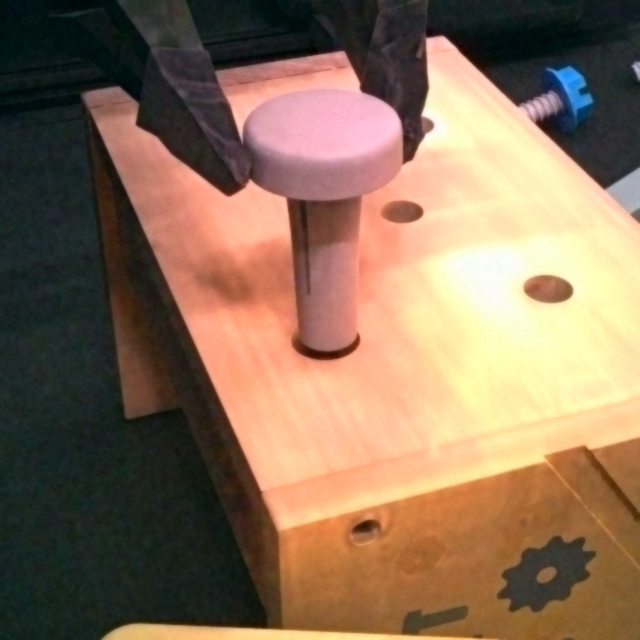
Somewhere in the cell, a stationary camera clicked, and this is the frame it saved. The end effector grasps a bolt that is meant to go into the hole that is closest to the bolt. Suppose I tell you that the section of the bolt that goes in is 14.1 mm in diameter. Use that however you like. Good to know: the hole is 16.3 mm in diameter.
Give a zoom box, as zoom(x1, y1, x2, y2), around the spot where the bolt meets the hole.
zoom(170, 140, 440, 410)
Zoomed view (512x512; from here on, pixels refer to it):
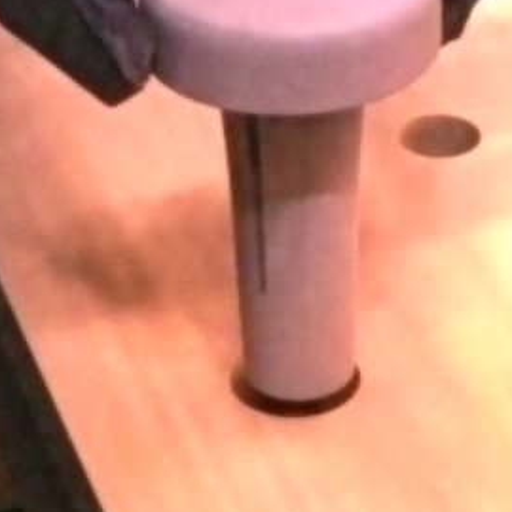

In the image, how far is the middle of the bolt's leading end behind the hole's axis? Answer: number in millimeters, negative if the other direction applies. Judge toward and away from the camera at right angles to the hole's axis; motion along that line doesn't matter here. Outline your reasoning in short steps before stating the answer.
Lower end at [299, 369], hole at [294, 377]
Gap along the axis ≈ 2.3 mm
Pushed straight in, it lands at [299, 384]
Its miss has a component of 7.5 px toward the viewer
Scale that way ≈ 4.83 px/mm
Offset = 7.5 / 4.83 = 1.6 mm
=> -1.6

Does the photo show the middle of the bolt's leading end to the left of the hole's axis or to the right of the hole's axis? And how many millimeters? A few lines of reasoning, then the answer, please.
Lower end at [299, 369], hole at [294, 377]
Gap along the axis ≈ 2.3 mm
Pushed straight in, it lands at [299, 384]
Its miss has a component of 5.0 px to the right
Scale that way ≈ 8.03 px/mm
Offset = 5.0 / 8.03 = 0.6 mm
=> Right, 0.6 mm

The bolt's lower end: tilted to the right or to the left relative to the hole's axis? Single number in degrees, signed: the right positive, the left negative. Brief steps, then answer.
Lower end at [299, 369]
30 mm back along its center line: [293, 161]
If it were straight, that would be at [297, 162]
The difference has a component of 3.9 px to the left
At about 8.58 px/mm, that's 3.9 / 8.58 = 0.5 mm
Its top leans asin(0.5 / 30) = 1° that way, so its lower end points to the right
=> 1
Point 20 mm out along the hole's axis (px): [293, 243]
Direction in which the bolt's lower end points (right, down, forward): [0.03, 0.81, 0.58]
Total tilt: 1°
